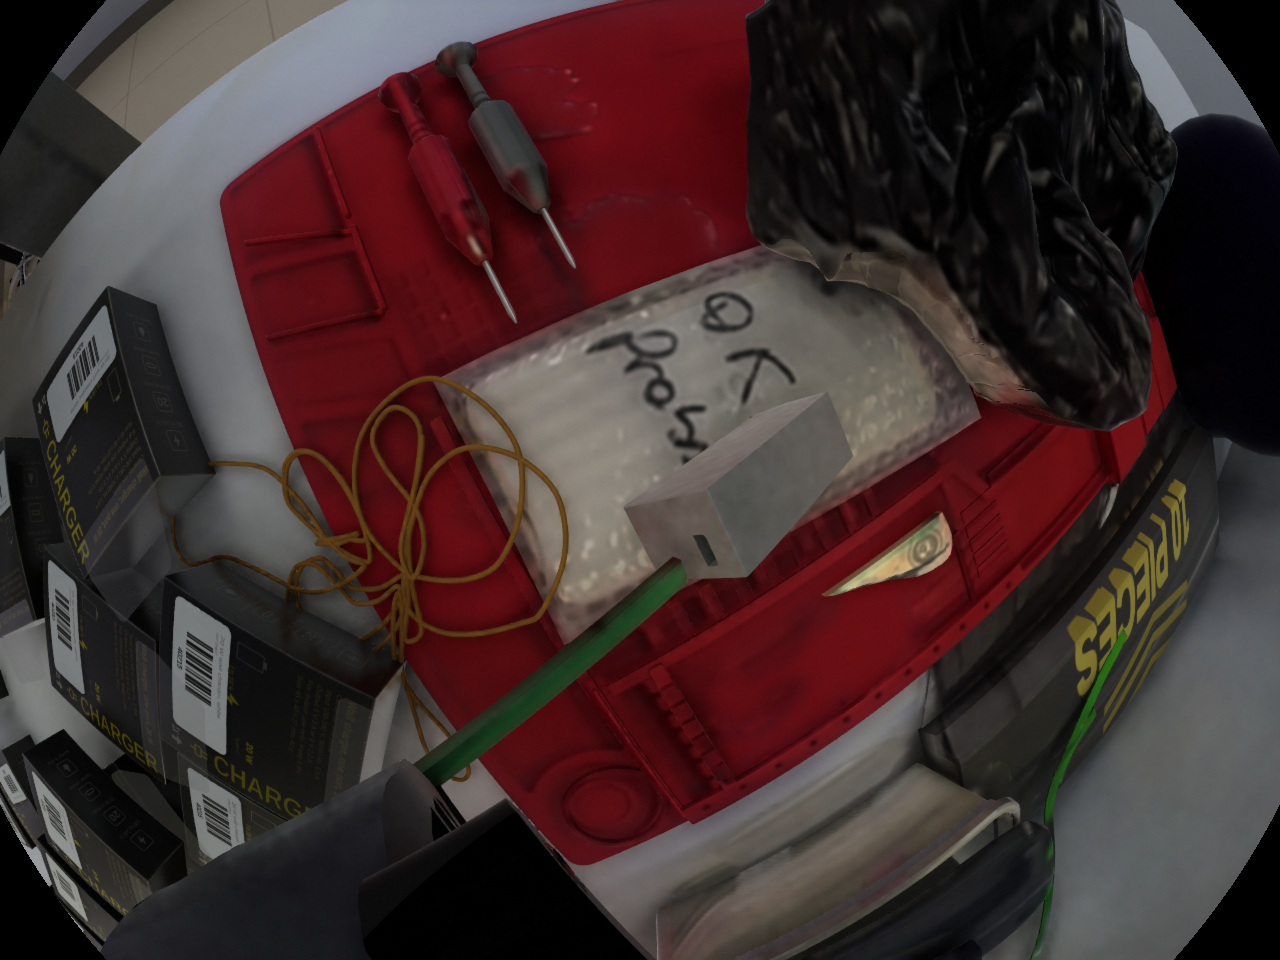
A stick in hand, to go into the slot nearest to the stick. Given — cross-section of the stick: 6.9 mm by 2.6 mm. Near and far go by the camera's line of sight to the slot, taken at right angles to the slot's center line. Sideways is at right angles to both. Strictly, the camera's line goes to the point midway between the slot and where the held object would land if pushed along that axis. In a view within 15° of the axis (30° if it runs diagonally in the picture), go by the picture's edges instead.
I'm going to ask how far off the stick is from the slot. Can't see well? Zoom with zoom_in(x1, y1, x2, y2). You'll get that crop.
zoom_in(590, 490, 760, 660)
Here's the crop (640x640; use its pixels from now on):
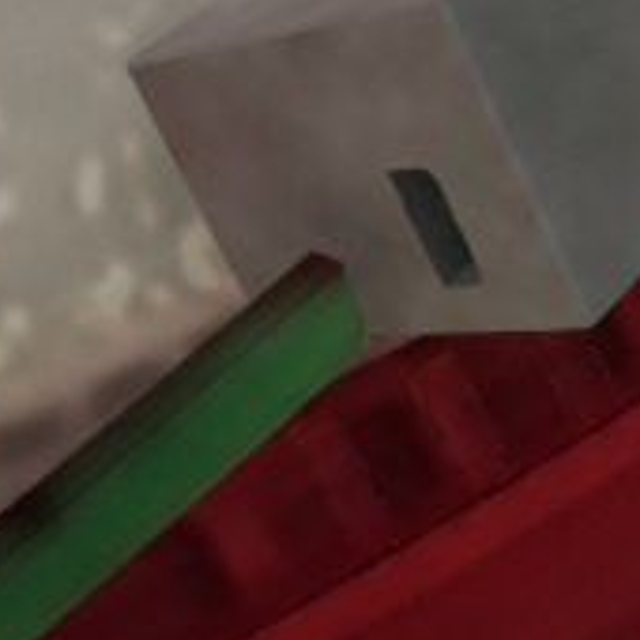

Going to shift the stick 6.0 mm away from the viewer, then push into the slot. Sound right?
Not yet. That move goes the wrong way. Roll the stick 25° anticlockwise, as seen from its tail end. Move the stick 6.0 mm toward the viewer. Then push it straight in.

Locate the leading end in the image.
(354, 295)

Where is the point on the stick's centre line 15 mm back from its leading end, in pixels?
(179, 448)

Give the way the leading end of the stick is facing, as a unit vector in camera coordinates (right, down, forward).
[0.65, -0.42, 0.63]

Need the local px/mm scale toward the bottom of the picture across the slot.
18.2

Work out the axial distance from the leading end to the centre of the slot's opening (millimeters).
2.9

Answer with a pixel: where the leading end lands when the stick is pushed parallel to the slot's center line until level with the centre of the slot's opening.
(385, 268)

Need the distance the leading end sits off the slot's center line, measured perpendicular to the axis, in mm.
6.0
